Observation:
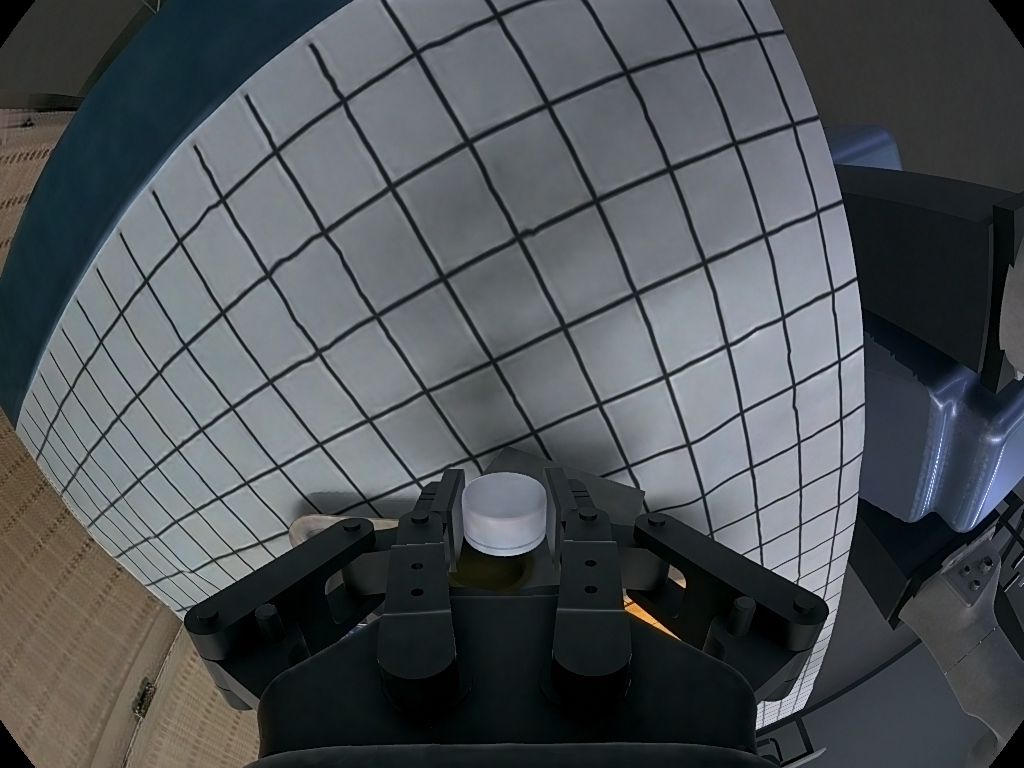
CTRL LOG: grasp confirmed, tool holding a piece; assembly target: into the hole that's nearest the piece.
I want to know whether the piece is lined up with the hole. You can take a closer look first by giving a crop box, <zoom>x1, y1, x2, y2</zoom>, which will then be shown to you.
<zoom>370, 440, 590, 660</zoom>
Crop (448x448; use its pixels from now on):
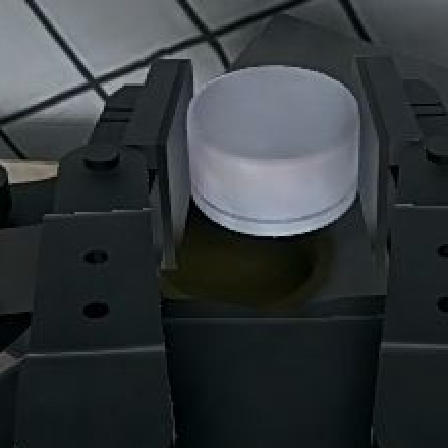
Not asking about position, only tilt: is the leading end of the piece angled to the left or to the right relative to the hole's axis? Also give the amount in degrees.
6.7 degrees right
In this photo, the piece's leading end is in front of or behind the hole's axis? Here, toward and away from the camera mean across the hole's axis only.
behind
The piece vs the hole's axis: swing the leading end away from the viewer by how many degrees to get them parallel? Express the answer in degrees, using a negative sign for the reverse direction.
7.8
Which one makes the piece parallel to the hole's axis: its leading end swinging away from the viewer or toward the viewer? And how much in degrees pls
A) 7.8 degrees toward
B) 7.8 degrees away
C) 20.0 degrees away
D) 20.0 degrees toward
B
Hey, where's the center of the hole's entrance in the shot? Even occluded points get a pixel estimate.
(234, 239)
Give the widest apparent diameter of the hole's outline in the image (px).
171
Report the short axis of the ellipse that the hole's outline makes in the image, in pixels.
128
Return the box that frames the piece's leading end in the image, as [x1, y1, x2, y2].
[190, 134, 358, 237]
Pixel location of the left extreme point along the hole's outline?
(149, 228)
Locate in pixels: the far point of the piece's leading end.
(280, 134)
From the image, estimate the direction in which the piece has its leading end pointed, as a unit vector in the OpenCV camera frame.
[0.01, 0.95, 0.32]
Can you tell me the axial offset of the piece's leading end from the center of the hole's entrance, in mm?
16
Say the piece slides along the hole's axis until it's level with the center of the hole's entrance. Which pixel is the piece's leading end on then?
(267, 235)
